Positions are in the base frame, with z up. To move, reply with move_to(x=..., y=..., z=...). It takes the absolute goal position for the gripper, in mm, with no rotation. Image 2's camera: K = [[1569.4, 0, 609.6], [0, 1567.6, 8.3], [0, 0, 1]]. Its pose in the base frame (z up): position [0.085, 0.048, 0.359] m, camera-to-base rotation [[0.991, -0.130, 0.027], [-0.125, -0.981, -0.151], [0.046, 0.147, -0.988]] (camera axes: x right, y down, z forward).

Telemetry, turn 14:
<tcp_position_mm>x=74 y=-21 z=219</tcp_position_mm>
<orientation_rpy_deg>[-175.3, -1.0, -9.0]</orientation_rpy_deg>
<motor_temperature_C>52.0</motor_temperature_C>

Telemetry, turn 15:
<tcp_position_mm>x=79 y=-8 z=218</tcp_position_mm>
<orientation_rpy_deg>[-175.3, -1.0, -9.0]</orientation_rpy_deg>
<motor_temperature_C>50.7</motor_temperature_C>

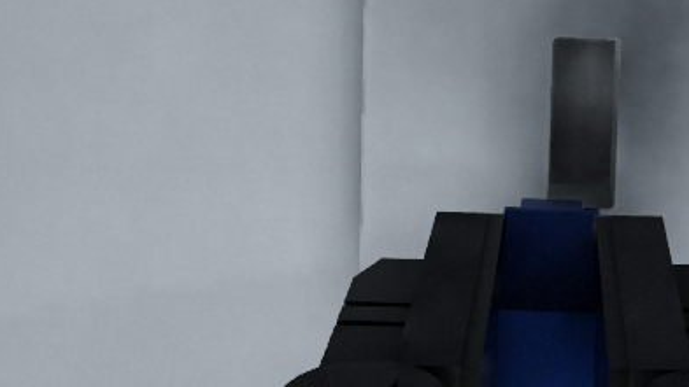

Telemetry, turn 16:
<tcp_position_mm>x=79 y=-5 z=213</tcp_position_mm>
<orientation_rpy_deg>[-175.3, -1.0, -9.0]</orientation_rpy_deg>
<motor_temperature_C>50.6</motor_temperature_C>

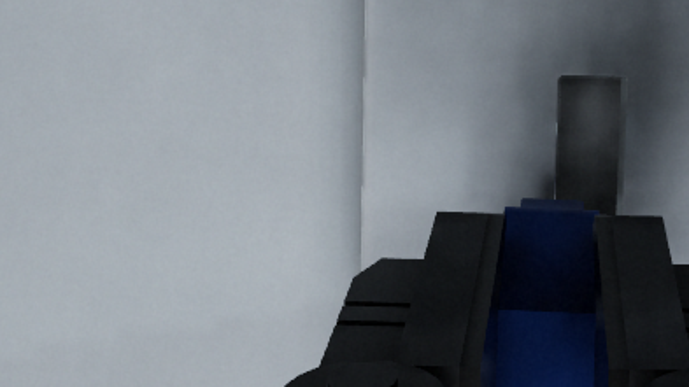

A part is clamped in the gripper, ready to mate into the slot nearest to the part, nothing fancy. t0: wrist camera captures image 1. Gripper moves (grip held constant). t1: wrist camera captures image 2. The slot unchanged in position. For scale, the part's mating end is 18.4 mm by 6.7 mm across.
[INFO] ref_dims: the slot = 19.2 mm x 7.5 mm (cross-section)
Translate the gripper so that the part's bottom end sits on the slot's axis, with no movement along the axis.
move_to(x=85, y=7, z=213)
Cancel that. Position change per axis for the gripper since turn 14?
x=5 y=16 z=-6
